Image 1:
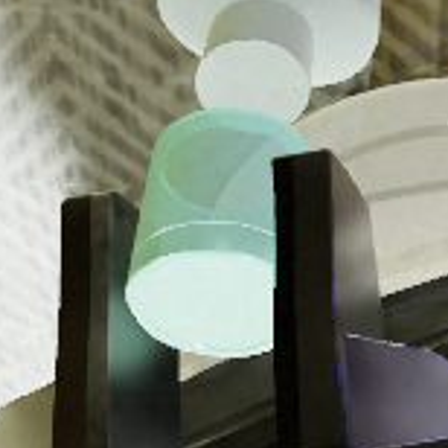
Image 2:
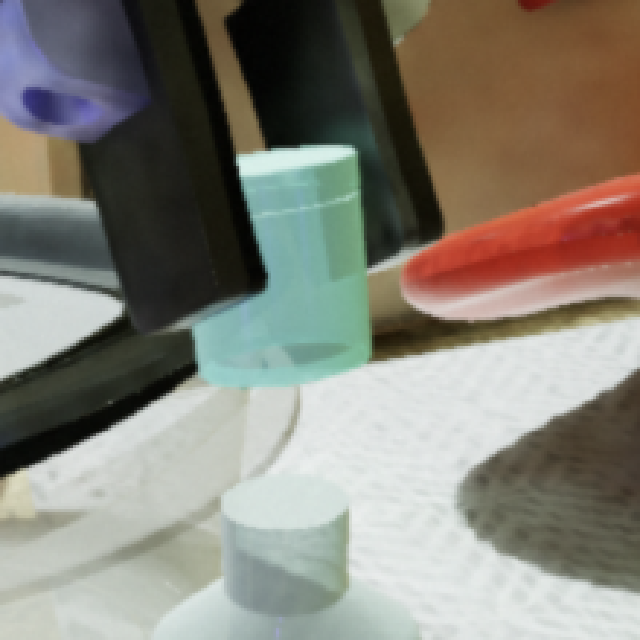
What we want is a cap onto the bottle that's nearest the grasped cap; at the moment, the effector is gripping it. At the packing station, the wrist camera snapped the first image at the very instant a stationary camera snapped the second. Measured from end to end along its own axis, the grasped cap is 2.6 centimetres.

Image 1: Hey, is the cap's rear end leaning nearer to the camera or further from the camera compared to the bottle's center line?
further
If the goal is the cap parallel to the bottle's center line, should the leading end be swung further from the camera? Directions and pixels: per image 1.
yes
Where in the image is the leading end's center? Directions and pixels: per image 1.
[233, 163]
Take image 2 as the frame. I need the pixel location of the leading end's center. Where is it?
[285, 365]
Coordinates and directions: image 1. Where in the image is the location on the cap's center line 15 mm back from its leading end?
[224, 245]
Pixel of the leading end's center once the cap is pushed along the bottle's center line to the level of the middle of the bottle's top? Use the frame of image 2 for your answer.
[288, 500]
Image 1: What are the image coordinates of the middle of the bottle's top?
[252, 87]
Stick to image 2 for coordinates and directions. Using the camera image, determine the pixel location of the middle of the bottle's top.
[284, 500]
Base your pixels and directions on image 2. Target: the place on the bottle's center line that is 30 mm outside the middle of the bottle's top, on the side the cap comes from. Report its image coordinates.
[280, 284]
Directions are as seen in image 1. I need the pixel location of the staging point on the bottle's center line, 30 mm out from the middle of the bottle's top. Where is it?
[227, 213]
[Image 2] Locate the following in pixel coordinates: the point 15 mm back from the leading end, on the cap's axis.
[272, 247]
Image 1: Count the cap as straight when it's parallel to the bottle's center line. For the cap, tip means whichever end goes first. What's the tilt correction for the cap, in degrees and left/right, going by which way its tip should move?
4° right
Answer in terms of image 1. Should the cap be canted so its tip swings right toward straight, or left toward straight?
Right
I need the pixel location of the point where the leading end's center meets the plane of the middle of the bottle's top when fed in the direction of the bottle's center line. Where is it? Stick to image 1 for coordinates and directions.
[249, 86]
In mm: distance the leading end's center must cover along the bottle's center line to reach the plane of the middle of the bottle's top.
19.4 mm
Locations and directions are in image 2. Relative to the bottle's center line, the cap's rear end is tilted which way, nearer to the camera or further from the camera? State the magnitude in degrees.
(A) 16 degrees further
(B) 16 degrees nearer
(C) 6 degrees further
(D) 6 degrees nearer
C
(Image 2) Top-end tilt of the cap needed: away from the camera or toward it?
The top end needs tilting 6° toward the camera.
